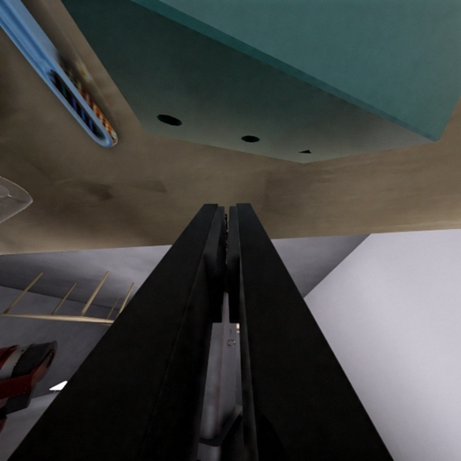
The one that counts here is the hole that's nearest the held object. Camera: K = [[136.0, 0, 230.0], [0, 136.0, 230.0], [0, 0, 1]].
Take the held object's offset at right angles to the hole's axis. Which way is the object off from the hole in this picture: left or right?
left
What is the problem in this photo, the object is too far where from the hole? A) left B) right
A
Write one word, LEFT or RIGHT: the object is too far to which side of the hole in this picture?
LEFT
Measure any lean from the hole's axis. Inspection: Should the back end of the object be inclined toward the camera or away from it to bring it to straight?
The back end should be inclined 15° toward the camera.
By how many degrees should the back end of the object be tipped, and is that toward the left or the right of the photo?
5°, toward the left.
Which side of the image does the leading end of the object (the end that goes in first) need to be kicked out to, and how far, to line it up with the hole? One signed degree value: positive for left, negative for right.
-5°
